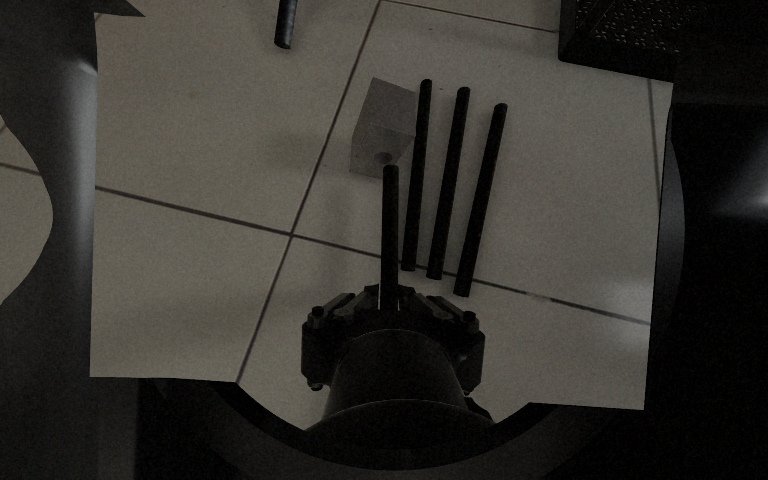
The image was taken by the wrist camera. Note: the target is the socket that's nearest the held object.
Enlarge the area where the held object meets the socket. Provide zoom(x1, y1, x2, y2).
zoom(350, 120, 450, 220)
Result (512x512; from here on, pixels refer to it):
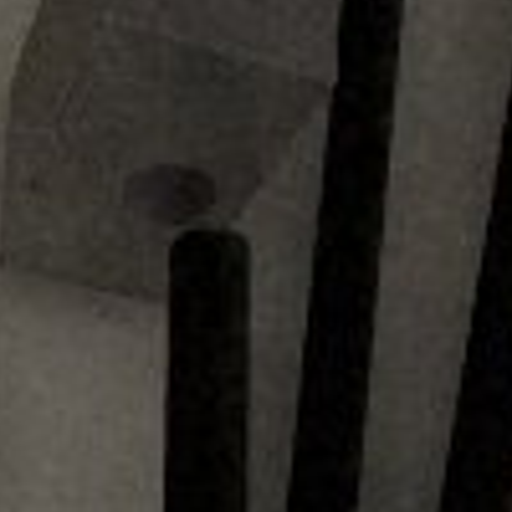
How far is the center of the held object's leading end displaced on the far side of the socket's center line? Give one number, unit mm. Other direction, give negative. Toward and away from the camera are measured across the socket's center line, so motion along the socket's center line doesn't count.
-0.3
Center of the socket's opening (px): (170, 195)
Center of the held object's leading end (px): (210, 250)
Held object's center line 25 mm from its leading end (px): (209, 352)
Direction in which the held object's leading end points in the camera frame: [0.02, -0.96, 0.27]
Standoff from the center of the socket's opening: 14.1 mm
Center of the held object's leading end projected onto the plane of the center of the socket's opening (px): (211, 195)
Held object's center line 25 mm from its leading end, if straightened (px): (208, 351)
